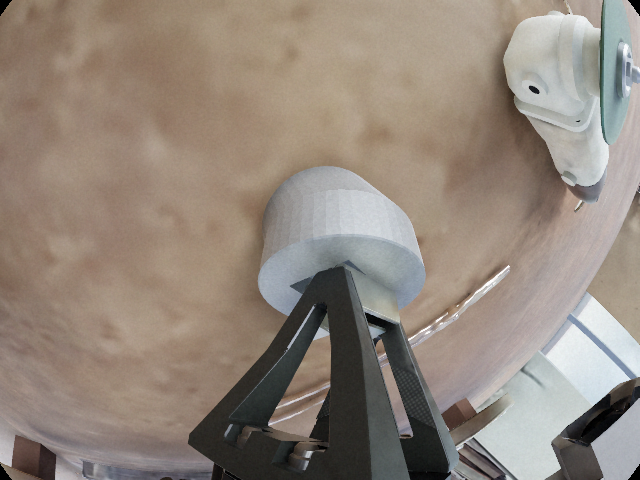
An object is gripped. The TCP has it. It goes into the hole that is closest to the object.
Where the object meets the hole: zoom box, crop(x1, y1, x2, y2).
crop(270, 180, 480, 390)
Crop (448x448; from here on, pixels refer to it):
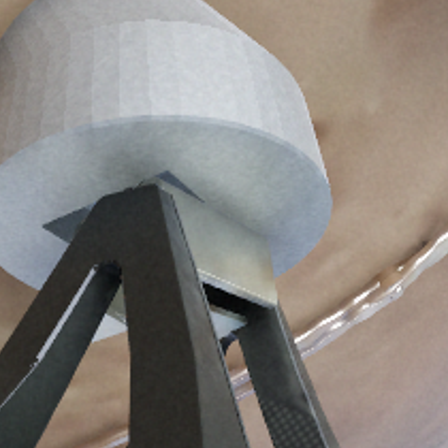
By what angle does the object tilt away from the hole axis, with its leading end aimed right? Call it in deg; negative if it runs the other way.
0.3
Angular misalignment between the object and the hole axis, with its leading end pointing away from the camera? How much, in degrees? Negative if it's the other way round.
-0.8
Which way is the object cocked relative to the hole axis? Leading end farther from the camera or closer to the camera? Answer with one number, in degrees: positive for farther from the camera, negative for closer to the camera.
-0.8
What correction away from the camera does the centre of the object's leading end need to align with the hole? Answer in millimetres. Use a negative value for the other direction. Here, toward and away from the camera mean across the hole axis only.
6
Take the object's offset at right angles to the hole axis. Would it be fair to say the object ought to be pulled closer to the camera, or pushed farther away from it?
pushed
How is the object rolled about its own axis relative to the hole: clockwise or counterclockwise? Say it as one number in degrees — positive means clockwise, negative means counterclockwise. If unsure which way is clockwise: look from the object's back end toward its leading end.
-10.8
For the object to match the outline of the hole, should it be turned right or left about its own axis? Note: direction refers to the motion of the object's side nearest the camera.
right
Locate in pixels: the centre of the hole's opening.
[154, 239]
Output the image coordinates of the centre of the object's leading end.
[171, 227]
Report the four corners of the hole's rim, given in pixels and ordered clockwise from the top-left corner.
[40, 225], [167, 169], [258, 249], [144, 289]
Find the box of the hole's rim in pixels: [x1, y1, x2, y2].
[40, 169, 258, 289]
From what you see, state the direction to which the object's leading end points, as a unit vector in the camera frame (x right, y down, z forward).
[0.02, -0.76, 0.65]
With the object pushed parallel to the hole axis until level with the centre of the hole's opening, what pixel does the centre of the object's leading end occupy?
[171, 225]
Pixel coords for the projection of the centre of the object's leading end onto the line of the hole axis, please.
[154, 242]
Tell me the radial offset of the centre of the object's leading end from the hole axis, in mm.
7 mm
